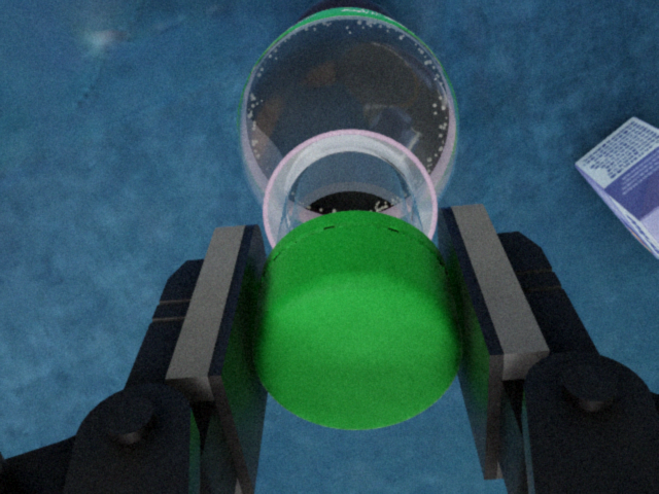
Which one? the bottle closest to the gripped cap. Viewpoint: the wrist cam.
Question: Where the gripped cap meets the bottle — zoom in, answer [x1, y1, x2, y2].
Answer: [150, 80, 480, 410]
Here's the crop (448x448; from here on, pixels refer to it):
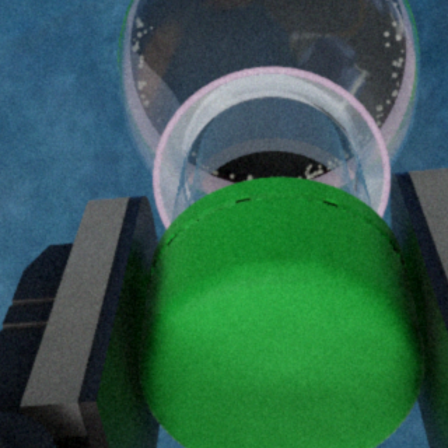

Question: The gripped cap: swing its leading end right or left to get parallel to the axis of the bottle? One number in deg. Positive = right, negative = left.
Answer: 0

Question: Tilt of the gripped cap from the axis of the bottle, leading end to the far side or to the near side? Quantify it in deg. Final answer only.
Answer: near side, 9 degrees

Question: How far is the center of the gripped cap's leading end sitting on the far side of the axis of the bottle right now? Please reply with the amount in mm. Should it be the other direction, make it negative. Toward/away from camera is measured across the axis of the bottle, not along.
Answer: 5

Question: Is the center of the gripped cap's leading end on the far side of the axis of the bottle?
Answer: yes

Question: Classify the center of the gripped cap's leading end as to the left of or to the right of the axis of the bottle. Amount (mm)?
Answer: 0 mm

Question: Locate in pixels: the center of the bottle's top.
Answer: [272, 235]

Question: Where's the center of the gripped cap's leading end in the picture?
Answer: [277, 287]

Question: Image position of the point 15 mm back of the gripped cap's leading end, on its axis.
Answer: [281, 374]

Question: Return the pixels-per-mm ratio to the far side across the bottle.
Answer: 7.4

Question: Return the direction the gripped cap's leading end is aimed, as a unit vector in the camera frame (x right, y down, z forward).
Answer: [0.01, -0.55, 0.83]

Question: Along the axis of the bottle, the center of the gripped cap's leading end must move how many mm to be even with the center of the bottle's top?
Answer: 4 mm

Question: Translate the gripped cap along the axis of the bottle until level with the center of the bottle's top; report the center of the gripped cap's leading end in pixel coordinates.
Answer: [276, 271]
